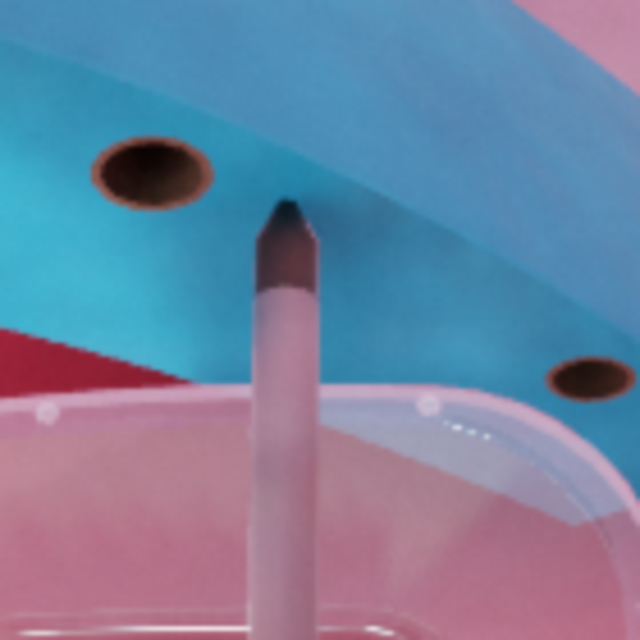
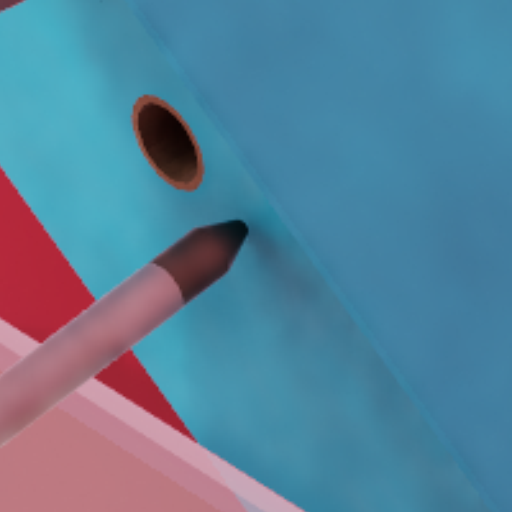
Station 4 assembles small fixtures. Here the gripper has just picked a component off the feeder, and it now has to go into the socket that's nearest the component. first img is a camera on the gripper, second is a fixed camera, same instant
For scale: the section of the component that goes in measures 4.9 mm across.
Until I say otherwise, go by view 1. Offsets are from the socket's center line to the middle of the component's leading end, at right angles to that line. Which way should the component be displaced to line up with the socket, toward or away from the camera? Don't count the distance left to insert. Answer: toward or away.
toward
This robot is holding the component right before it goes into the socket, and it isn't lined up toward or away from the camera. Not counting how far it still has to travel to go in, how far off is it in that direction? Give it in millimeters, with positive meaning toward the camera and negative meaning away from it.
-2 mm
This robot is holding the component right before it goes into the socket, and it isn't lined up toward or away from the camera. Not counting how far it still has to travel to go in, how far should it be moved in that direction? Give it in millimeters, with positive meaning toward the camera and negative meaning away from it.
+2 mm
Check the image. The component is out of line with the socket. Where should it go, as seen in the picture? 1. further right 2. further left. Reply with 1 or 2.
2
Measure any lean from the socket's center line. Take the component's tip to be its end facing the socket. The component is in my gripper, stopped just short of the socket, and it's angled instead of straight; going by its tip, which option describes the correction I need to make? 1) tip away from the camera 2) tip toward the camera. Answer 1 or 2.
1
